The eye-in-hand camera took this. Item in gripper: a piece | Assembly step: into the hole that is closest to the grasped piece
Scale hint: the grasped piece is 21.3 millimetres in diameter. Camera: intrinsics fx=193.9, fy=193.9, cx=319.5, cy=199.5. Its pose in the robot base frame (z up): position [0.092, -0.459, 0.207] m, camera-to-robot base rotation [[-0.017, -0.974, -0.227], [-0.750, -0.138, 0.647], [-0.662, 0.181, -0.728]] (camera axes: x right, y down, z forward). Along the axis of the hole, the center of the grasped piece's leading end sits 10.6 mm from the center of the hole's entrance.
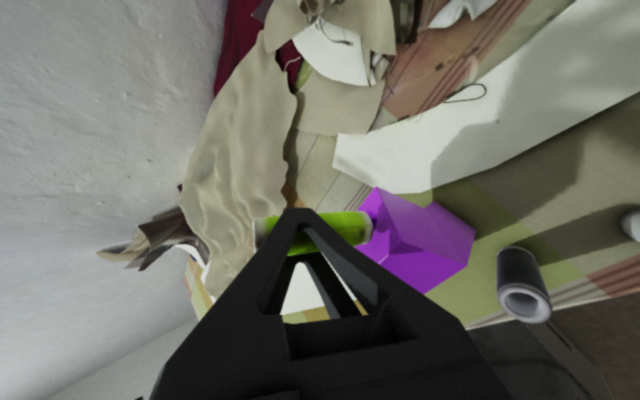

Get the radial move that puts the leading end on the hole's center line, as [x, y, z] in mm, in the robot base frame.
[-0.6, 12.4, -8.7]
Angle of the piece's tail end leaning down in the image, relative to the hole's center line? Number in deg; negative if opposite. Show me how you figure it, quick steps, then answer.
Leading end at (363,227)
50 mm back along its center line: (284,235)
If it were straight, that would be at (289,198)
The difference has a component of 35.6 px down in the image
At about 1.85 px/mm, that's 35.6 / 1.85 = 19.2 mm
Its tail end leans asin(19.2 / 50) = 23° that way, so its leading end points up in the image
Answer: 23
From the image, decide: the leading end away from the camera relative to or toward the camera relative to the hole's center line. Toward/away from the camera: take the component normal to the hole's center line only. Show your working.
Leading end at (363,227), hole at (366,225)
Gap along the axis ≈ 10.6 mm
Pushed straight in, it lands at (377,232)
Its miss has a component of 12.7 px toward the camera
Scale that way ≈ 0.84 px/mm
Offset = 12.7 / 0.84 = 15.1 mm
Answer: toward
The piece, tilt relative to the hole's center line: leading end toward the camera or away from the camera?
away
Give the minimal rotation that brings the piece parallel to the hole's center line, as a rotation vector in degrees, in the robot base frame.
[-8, 20, -9]
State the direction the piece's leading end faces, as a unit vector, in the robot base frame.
[-0.06, -0.45, -0.89]
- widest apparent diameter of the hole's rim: 31 px
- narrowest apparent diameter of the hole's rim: 17 px
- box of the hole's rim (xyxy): [357, 210, 376, 240]
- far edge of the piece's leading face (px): (355,224)
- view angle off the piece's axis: 56°
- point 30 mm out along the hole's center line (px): (329,210)
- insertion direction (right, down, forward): [0.89, 0.35, 0.28]
